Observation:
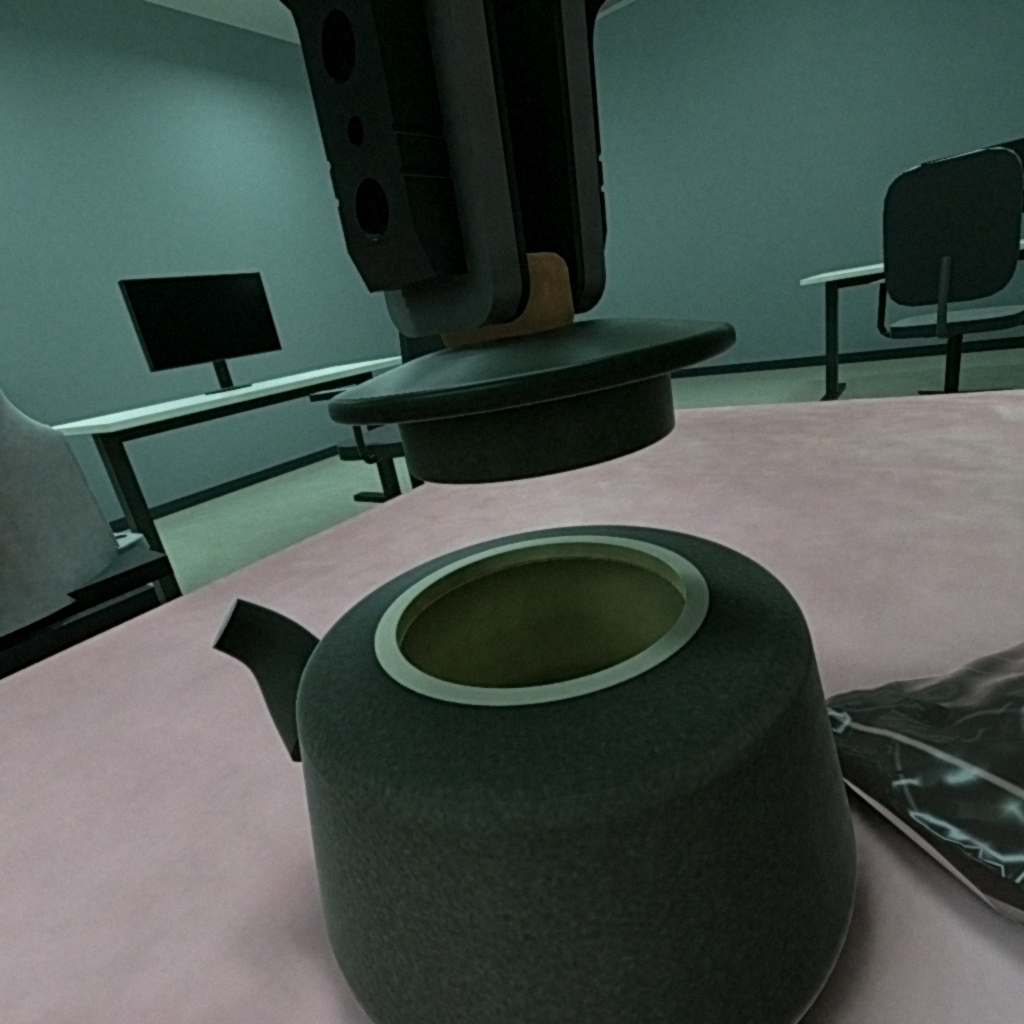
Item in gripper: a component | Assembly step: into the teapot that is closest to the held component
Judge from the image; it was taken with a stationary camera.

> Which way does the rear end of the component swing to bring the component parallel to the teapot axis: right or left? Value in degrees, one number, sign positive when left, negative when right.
-1
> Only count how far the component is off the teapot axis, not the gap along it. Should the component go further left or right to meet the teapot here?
left
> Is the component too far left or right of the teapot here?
right
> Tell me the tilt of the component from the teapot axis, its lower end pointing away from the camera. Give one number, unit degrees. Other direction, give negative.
-1
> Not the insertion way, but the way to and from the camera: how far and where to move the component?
1.6 mm farther from the camera
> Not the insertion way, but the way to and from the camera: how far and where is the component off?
1.6 mm too close to the camera
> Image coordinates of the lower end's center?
(539, 443)
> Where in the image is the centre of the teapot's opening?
(537, 598)
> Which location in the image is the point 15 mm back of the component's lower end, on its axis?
(522, 347)
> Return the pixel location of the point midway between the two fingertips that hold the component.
(493, 267)
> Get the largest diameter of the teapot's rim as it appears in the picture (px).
294 px
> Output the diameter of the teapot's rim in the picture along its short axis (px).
138 px
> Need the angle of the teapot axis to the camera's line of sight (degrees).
63°
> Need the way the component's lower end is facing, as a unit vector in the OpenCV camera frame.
[0.18, 0.94, 0.30]
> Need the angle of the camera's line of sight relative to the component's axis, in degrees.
79°
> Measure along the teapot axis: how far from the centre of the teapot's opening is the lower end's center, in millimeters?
27.8 mm
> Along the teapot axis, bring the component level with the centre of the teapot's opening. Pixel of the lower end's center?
(564, 598)
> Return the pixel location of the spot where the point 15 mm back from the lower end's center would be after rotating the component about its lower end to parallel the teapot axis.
(523, 347)
